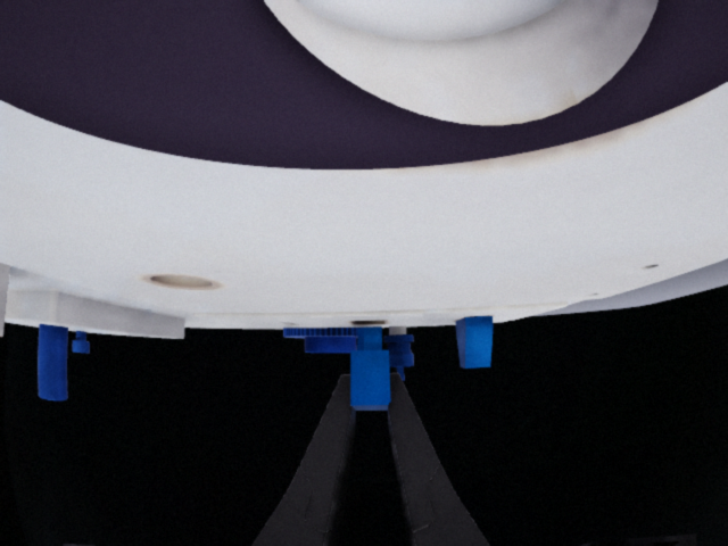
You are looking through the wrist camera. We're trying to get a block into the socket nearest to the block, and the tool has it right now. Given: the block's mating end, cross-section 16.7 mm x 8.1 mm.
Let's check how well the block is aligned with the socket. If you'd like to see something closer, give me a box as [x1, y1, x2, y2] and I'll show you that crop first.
[310, 280, 440, 410]
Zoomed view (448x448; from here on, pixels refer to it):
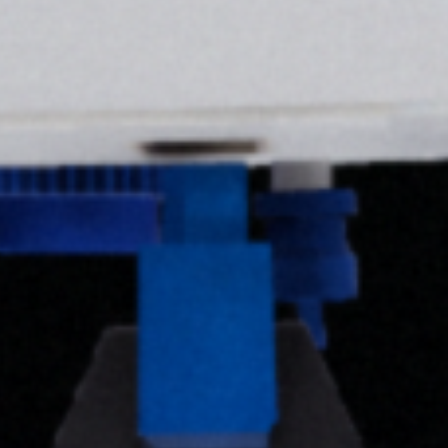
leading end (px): x=204, y=187
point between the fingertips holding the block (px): x=220, y=334
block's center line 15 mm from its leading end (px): x=206, y=333
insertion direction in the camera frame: [-0.02, -0.98, 0.21]
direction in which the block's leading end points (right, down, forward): [-0.01, -0.89, 0.45]
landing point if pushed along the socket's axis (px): x=203, y=148
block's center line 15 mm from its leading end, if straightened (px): x=207, y=335
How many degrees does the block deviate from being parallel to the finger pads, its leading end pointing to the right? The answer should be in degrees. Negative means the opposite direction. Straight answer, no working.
+0.2
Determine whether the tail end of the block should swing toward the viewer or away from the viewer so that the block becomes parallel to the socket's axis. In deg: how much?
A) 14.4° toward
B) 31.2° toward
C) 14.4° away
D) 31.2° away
C
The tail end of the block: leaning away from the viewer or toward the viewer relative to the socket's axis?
toward
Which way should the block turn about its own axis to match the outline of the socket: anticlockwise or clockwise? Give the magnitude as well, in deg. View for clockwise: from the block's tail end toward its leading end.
3.7° anticlockwise
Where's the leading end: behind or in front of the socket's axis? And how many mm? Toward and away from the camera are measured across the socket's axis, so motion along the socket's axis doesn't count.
Hard to tell from this view: probably between 2.0 mm in front and 21.0 mm behind. I'd look again from closer, or from another side.
